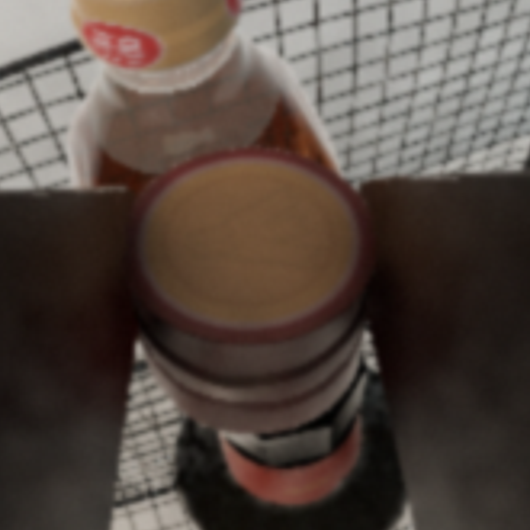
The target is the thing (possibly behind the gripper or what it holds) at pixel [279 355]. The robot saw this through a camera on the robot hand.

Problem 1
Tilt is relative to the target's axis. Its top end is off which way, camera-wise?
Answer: Away from the camera.
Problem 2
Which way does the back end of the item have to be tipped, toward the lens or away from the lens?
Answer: Toward the lens
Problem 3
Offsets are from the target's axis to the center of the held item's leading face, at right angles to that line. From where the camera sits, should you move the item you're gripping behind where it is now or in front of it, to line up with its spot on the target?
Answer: In front
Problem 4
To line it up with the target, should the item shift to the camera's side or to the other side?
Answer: the camera's side
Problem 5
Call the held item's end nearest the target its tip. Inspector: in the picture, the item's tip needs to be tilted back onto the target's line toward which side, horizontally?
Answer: Right
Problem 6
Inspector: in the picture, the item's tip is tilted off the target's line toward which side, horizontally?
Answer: Left
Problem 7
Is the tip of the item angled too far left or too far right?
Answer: Too far left
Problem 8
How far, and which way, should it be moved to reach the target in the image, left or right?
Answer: 3.4 mm right
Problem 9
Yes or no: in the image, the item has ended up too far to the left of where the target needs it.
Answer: Yes
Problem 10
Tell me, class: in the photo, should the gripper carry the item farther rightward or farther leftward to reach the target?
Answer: It should carry it farther rightward.
